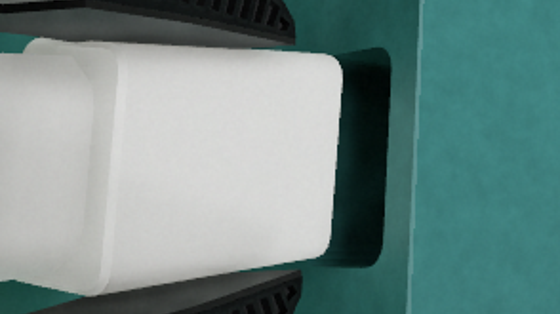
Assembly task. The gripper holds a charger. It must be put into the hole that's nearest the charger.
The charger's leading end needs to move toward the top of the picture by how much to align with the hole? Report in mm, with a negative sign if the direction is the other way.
-0.4
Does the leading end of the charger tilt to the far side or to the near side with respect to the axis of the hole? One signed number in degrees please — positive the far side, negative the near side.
17
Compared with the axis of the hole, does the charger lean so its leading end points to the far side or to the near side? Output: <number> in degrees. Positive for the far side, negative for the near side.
17
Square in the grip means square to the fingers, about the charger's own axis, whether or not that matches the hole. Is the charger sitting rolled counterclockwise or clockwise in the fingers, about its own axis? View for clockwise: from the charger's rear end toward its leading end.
clockwise
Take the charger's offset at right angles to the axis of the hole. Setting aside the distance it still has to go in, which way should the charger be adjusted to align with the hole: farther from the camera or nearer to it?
Nearer
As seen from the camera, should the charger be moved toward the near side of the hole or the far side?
near
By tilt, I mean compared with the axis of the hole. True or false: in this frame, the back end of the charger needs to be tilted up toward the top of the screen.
True
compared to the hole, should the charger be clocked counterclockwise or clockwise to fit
counterclockwise
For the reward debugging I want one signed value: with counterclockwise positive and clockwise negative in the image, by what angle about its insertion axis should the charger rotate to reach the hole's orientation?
8°
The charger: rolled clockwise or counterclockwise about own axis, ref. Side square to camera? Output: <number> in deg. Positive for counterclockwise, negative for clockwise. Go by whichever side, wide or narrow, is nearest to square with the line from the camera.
-7
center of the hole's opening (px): (345, 157)
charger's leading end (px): (290, 151)
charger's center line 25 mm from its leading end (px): (192, 156)
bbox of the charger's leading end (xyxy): [234, 49, 348, 260]
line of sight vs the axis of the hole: 57 deg
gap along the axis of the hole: 5.6 mm
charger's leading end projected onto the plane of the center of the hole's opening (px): (315, 153)
